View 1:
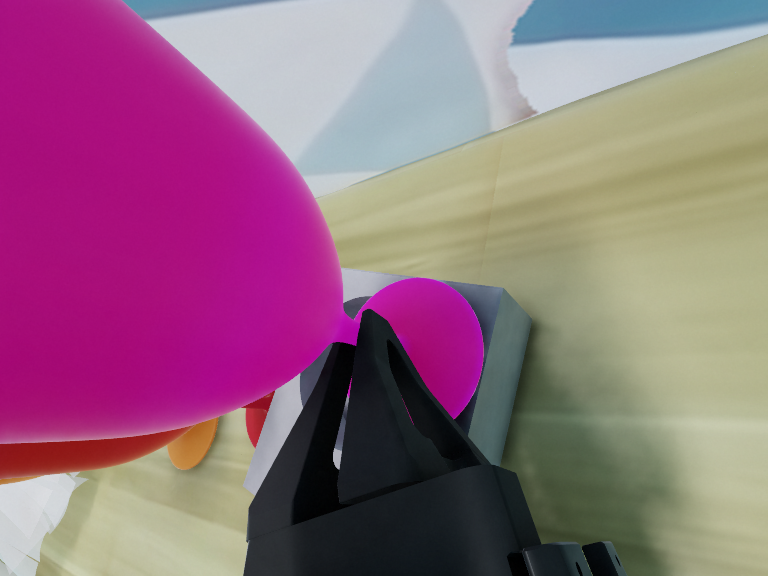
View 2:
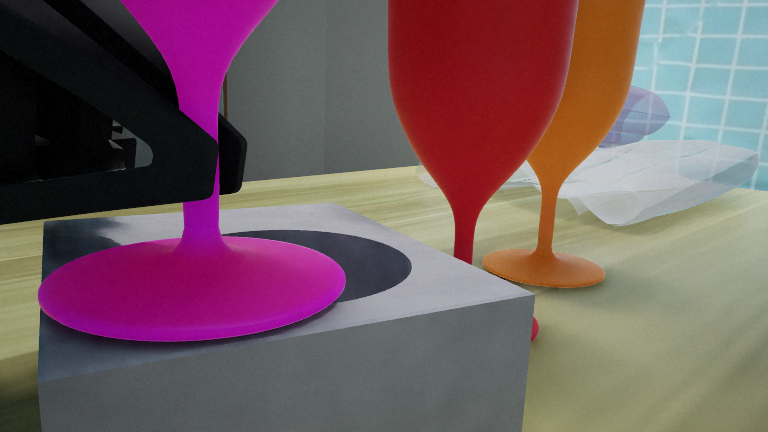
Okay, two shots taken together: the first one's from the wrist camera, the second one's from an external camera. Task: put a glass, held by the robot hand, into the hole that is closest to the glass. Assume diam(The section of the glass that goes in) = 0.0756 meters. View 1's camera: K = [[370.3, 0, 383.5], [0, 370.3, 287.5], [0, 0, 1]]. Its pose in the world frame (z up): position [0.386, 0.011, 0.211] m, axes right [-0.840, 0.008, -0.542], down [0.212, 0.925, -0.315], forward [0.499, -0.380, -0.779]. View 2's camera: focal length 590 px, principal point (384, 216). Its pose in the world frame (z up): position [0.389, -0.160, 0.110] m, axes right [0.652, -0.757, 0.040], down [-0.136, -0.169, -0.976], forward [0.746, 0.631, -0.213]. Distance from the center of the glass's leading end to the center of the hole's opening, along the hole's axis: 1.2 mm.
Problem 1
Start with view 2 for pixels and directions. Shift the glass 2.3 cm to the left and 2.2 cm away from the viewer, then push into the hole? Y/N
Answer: No. That move goes the wrong way. Shift the glass 2.3 cm to the right and 2.2 cm away from the viewer. Then guide it straight in.

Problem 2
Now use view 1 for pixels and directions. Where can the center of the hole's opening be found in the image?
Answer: (355, 369)

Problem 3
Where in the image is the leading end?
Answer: (406, 353)

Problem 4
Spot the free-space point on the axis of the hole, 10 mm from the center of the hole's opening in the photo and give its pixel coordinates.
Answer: (343, 366)

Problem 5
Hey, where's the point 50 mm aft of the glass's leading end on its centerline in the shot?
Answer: (340, 328)

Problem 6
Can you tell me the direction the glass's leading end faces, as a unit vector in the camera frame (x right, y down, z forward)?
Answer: [0.54, 0.32, 0.78]

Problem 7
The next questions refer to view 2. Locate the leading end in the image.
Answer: (202, 282)

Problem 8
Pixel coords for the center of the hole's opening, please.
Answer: (284, 260)

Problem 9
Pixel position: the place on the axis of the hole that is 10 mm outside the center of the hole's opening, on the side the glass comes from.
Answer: (284, 229)

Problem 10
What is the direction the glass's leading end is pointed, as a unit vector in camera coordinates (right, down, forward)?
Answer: [-0.04, 0.98, 0.22]

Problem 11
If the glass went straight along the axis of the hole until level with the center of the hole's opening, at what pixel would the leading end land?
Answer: (202, 286)

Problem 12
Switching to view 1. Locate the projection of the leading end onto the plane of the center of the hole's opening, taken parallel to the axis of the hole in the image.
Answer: (408, 353)
